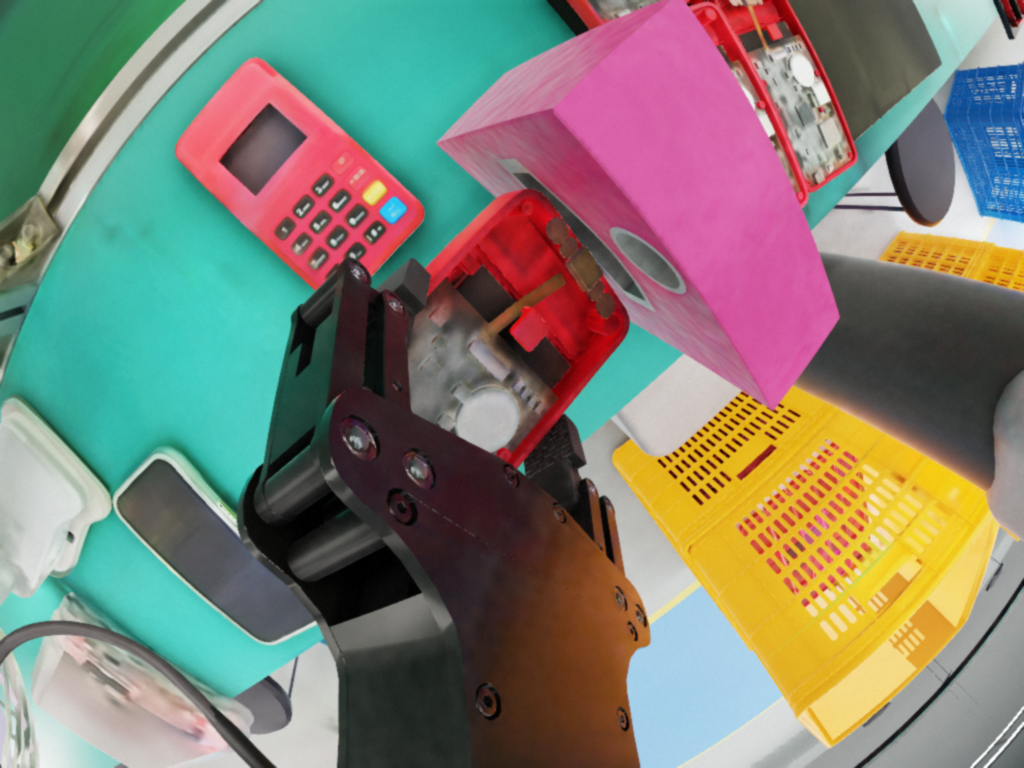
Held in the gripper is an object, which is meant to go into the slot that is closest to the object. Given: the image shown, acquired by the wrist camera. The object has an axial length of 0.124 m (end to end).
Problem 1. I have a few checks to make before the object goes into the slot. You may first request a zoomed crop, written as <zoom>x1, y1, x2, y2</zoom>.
<zoom>290, 100, 750, 560</zoom>
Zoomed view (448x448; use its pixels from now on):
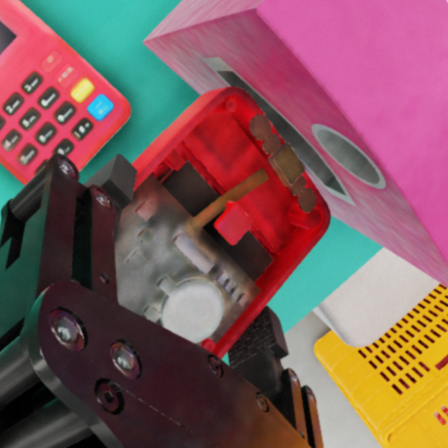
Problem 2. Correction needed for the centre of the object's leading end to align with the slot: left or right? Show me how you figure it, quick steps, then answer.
Leading end at [284, 152], slot at [290, 136]
Gap along the axis ≈ 6.3 mm
Pushed straight in, it lands at [297, 138]
Its miss has a component of 5.7 px right
Scale that way ≈ 3.04 px/mm
Offset = 5.7 / 3.04 = 1.9 mm
Final answer: left
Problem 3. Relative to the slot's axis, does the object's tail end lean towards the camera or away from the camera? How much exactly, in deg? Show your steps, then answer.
If it were straight, the object would be seen about 79° from end-on
It's seen about 65° from end-on
Its tail end leans 79 - 65 = 14° towards the camera, so its leading end points away from the camera
Final answer: 14° towards
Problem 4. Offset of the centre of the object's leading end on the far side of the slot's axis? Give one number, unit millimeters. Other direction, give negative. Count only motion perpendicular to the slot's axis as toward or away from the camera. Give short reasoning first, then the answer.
Leading end at [284, 152], slot at [290, 136]
Gap along the axis ≈ 6.3 mm
Pushed straight in, it lands at [297, 138]
Its miss has a component of 2.9 px towards the camera
Scale that way ≈ 0.68 px/mm
Offset = 2.9 / 0.68 = 4.3 mm
Final answer: -4.3
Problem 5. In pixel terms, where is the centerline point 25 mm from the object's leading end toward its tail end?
[235, 207]
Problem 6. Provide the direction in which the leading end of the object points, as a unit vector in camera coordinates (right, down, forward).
[0.64, -0.76, 0.12]
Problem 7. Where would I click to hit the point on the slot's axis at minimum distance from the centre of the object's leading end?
[278, 150]
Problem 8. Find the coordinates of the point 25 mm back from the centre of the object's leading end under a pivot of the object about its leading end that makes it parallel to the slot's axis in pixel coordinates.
[235, 210]
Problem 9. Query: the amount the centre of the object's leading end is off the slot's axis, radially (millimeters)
4.7
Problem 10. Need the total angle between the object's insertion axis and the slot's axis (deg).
14
